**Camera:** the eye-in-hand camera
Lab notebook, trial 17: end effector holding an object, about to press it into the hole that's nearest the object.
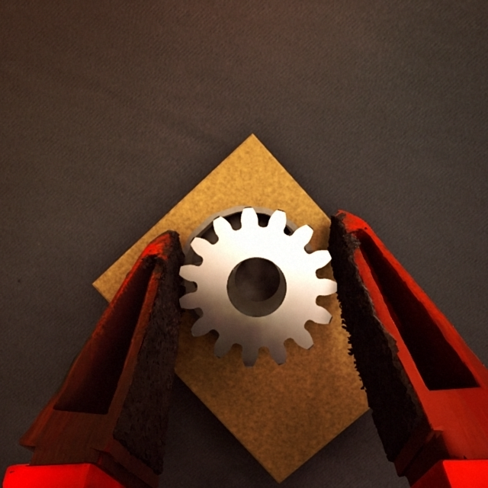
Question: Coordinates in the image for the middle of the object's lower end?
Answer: (257,278)
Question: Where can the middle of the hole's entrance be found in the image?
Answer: (246,275)
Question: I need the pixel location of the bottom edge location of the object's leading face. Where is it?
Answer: (257,342)
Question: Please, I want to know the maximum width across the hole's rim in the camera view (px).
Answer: 127
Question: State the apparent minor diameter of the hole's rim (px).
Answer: 125
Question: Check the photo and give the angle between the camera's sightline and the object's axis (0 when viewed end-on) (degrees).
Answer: 4.9
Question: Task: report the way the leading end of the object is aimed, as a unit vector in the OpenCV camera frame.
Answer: [0.05, 0.01, 1.00]
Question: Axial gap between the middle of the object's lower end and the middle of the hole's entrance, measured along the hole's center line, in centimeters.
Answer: Unclear when looking along the axis: roughly 0.00 to 1.00 cm. A side view would help.
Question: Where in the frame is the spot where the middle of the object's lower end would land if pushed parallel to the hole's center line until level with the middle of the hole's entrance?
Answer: (257,277)
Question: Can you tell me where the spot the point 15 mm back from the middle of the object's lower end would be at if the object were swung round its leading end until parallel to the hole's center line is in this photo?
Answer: (257,287)
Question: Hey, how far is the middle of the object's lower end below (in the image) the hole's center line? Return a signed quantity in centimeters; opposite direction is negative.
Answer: 0.08
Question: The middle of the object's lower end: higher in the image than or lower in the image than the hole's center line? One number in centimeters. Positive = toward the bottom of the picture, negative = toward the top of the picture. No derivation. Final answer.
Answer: 0.08
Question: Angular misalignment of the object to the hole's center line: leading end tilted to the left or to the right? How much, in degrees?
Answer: 0.9 deg right
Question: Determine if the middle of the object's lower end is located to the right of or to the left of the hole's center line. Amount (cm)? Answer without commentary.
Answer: 0.35 cm right
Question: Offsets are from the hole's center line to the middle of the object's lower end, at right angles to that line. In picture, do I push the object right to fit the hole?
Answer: No
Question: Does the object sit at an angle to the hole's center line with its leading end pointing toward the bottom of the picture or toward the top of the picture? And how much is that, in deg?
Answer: 5.0 deg down
